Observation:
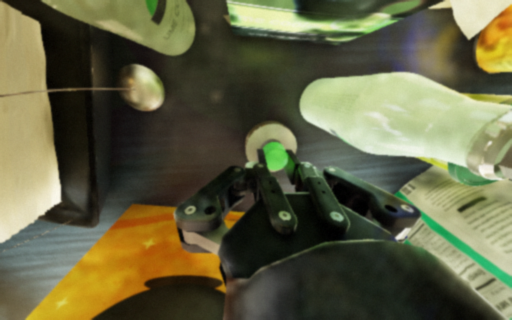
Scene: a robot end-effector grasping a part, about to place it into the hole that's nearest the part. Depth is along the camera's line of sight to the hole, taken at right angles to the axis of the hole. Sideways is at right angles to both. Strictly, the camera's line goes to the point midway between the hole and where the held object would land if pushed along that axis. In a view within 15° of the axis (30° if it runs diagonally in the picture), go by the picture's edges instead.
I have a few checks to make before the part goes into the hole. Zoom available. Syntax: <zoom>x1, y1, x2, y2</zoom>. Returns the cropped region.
<zoom>230, 100, 330, 200</zoom>
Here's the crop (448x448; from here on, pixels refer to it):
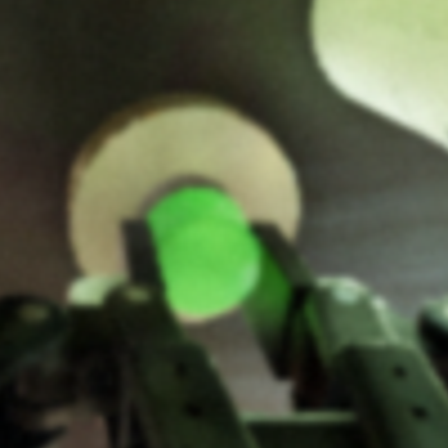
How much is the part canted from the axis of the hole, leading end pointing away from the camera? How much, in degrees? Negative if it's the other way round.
-2
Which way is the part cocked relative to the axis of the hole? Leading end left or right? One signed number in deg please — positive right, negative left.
2
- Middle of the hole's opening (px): (185, 223)
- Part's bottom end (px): (192, 234)
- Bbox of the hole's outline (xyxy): [134, 173, 235, 269]
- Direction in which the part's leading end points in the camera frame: [-0.08, -0.47, 0.88]
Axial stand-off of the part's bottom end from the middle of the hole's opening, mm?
Can't tell exactly from this far: about 4 to 23 mm. A closer look would settle it.
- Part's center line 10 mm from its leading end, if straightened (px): (200, 251)
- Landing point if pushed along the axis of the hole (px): (184, 217)
